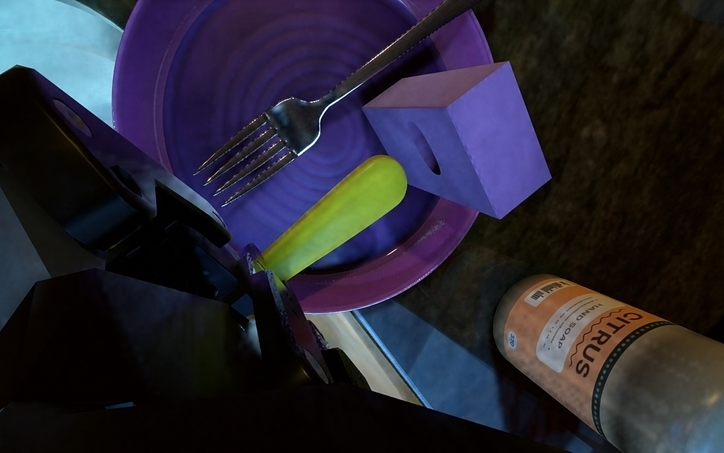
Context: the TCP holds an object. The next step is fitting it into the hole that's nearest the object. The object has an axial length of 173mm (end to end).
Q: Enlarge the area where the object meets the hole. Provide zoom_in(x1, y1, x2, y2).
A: zoom_in(270, 120, 520, 370)
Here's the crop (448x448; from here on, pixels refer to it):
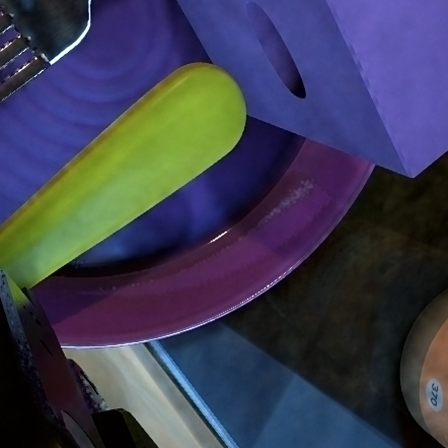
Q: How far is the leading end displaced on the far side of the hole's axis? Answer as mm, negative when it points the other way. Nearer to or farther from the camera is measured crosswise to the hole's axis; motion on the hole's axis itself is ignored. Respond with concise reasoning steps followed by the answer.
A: Leading end at (237, 85), hole at (276, 51)
Gap along the axis ≈ 14.2 mm
Pushed straight in, it lands at (285, 49)
Its miss has a component of 8.5 px closer to the camera
Scale that way ≈ 1.62 px/mm
Offset = 8.5 / 1.62 = 5.2 mm
Answer: -5.2
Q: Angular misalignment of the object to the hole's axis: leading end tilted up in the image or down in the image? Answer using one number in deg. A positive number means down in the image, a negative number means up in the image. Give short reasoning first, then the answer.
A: Leading end at (237, 85)
50 mm back along its center line: (61, 220)
If it were straight, that would be at (59, 219)
The difference has a component of 2.2 px down in the image
At about 4.59 px/mm, that's 2.2 / 4.59 = 0.5 mm
Its back end leans asin(0.5 / 50) = 1° that way, so its leading end points up in the image
Answer: -1
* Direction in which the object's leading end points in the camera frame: [0.78, -0.61, 0.11]
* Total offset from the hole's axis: 5.3 mm
